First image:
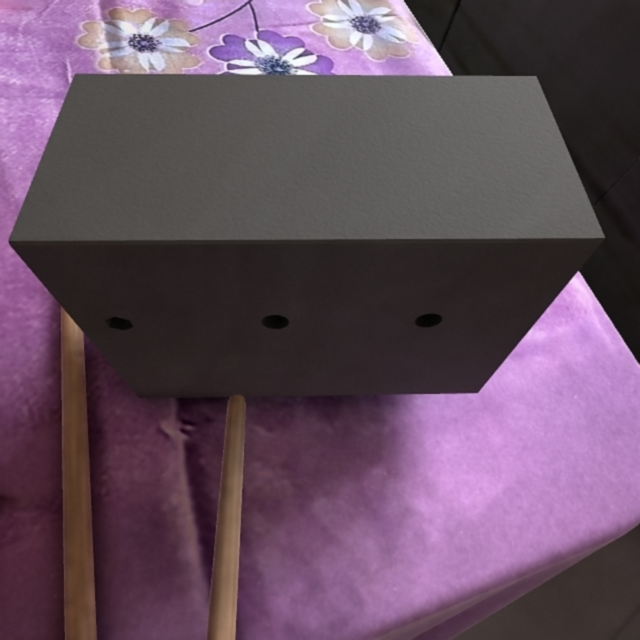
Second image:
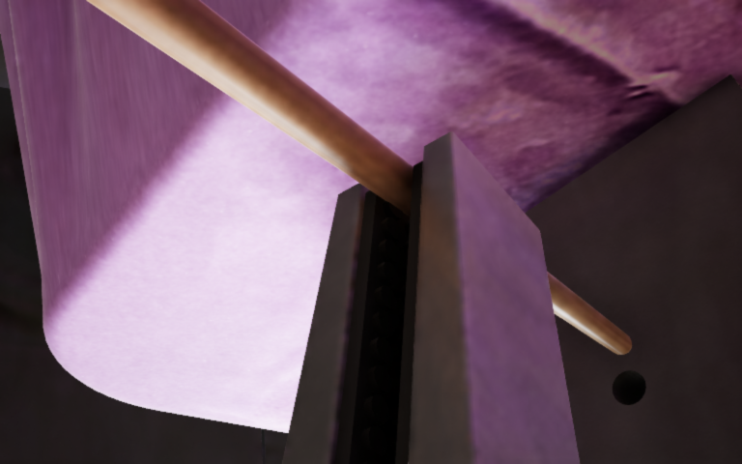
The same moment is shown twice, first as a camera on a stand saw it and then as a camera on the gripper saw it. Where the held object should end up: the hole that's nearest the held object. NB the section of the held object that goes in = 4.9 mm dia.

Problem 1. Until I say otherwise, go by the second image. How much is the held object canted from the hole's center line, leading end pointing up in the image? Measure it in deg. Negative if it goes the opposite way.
0

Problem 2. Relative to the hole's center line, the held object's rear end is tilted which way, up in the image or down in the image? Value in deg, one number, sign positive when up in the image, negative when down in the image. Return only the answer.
0

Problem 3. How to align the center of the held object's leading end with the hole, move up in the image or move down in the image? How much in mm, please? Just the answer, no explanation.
0.1 mm down

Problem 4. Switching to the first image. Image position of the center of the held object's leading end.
(237, 395)

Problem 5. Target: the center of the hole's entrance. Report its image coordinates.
(275, 322)

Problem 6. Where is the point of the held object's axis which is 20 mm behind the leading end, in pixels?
(231, 485)

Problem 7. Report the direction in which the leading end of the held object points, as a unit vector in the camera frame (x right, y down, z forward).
[-0.02, -0.86, 0.50]

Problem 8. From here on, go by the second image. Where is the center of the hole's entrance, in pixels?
(628, 387)

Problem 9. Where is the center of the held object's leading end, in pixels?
(624, 346)

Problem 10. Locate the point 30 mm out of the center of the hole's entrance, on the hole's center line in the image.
(560, 343)

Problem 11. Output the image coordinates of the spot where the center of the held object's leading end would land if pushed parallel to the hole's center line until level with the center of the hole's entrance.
(669, 378)

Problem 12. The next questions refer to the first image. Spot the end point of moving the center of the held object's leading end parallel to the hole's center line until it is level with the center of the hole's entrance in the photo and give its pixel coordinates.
(242, 317)
